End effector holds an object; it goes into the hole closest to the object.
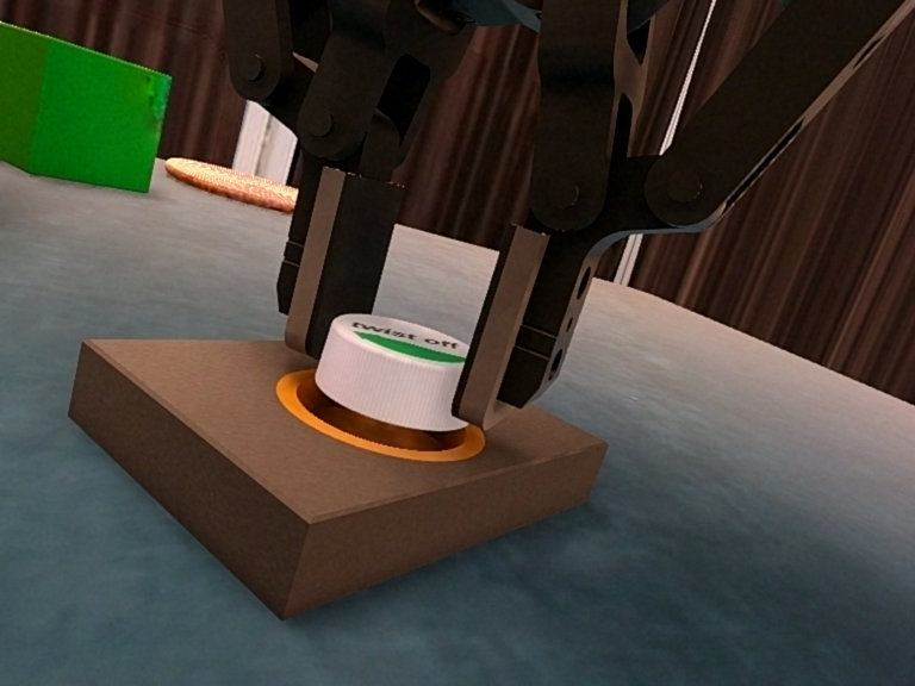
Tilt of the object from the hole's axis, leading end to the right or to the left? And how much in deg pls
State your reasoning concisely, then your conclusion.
Leading end at (394,395)
10 mm back along its center line: (407,350)
If it were straight, that would be at (408,350)
The difference has a component of 0.6 px to the left
At about 4.97 px/mm, that's 0.6 / 4.97 = 0.1 mm
Its top leans asin(0.1 / 10) = 1° that way, so its leading end points to the right
Answer: Right, 1 deg

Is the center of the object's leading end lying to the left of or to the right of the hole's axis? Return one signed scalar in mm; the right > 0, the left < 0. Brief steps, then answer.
Leading end at (394,395), hole at (383,410)
Gap along the axis ≈ 3.2 mm
Pushed straight in, it lands at (390,410)
Its miss has a component of 6.8 px to the right
Scale that way ≈ 4.9 px/mm
Offset = 6.8 / 4.9 = 1.4 mm
Answer: 1.4
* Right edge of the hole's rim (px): (466,434)
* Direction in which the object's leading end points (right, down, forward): [-0.28, 0.93, 0.22]
